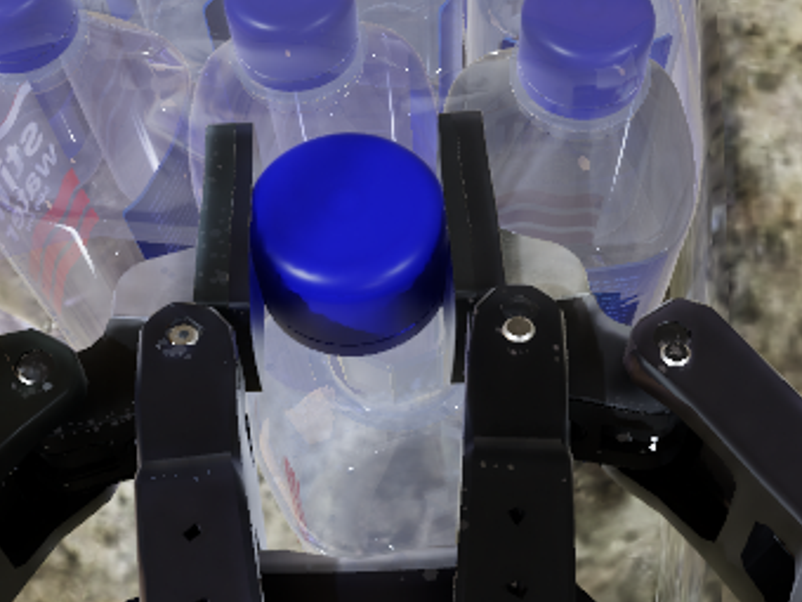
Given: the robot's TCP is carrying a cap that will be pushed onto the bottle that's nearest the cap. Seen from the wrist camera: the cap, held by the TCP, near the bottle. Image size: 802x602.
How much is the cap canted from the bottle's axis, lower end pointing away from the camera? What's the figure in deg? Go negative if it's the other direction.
-5

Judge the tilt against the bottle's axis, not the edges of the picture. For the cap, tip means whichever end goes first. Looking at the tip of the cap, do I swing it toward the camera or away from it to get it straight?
Away
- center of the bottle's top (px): (394,307)
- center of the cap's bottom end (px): (354,275)
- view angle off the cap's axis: 31°
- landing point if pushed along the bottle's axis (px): (360,313)

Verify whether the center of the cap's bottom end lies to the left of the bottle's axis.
yes

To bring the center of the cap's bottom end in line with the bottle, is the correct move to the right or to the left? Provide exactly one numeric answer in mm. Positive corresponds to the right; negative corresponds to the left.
5.7
